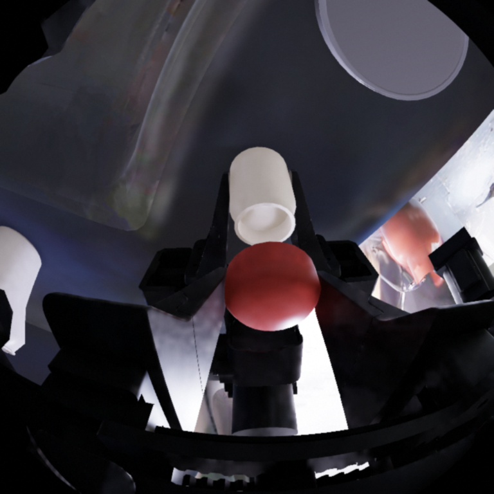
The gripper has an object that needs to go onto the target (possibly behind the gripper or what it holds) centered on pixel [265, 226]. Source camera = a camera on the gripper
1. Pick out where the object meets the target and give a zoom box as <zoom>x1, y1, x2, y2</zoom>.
<zoom>180, 160, 380, 360</zoom>
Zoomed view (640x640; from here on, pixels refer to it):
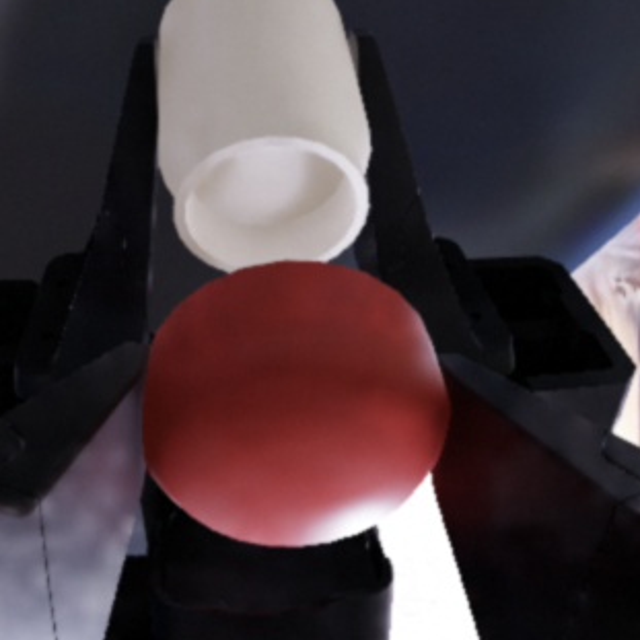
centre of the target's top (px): [271, 213]
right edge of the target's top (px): [369, 203]
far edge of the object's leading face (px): [299, 475]
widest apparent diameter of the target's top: 195 px
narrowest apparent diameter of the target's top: 138 px
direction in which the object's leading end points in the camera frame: [0.02, -0.56, 0.83]
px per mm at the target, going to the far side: 4.1
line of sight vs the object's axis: 42°
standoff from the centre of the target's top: 34.3 mm
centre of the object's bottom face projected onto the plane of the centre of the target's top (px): [272, 214]
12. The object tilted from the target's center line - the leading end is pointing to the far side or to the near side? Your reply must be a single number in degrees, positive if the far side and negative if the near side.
+15
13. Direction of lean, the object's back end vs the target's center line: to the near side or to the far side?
near side
